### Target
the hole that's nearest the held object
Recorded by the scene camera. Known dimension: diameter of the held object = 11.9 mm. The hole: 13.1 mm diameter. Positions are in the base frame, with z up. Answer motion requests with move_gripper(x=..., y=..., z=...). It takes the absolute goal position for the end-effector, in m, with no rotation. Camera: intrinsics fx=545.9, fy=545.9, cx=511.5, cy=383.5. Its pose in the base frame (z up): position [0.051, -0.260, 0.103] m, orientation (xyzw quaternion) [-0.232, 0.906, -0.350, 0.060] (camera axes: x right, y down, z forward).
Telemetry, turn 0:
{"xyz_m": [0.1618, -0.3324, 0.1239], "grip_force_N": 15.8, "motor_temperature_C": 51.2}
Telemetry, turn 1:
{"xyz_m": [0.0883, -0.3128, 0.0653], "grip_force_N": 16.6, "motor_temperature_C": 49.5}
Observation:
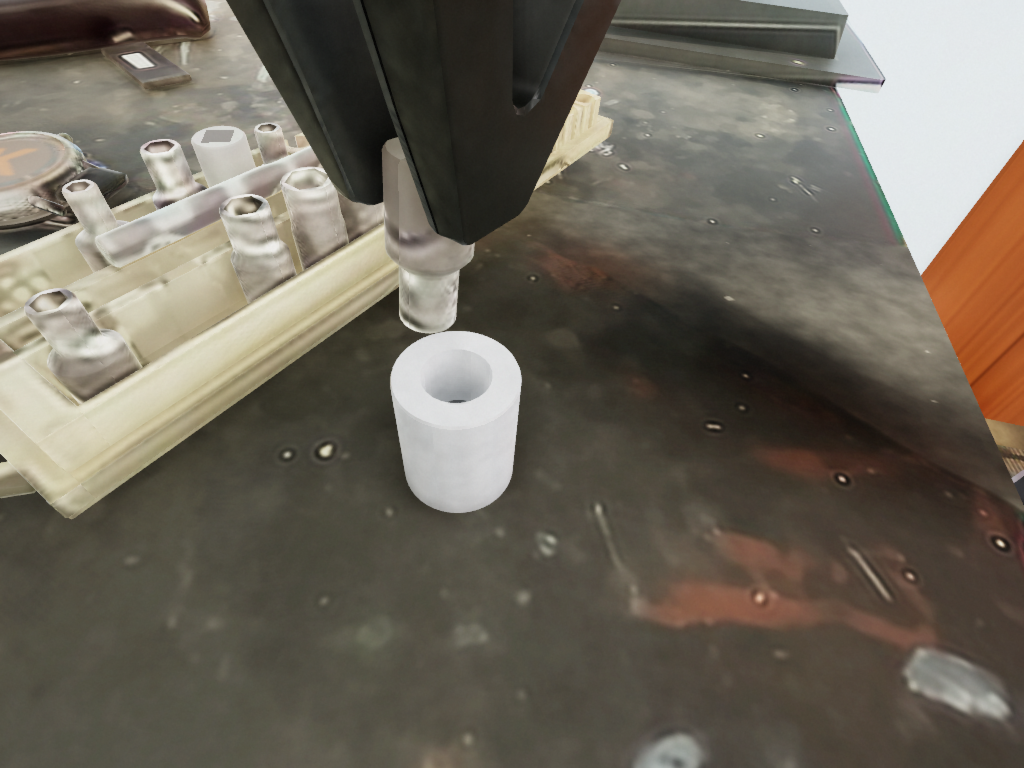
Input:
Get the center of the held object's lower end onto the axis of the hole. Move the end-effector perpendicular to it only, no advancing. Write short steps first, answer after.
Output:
Now at [0.0883, -0.3128, 0.0653]
Move by [-0.0009, -0.0060, 0.0000]
x: 0.0883 - 0.0009 = 0.0874
y: -0.3128 - 0.0060 = -0.3188
z: 0.0653 + 0.0000 = 0.0653
=> move_gripper(x=0.0874, y=-0.3188, z=0.0653)

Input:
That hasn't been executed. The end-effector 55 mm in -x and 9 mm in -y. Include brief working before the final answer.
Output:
Now at [0.0883, -0.3128, 0.0653]
Move by [-0.0550, -0.0090, 0.0000]
x: 0.0883 - 0.0550 = 0.0333
y: -0.3128 - 0.0090 = -0.3218
z: 0.0653 + 0.0000 = 0.0653
=> move_gripper(x=0.0333, y=-0.3218, z=0.0653)

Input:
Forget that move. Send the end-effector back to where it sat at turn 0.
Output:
move_gripper(x=0.1618, y=-0.3324, z=0.1239)

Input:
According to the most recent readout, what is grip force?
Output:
16.6 N
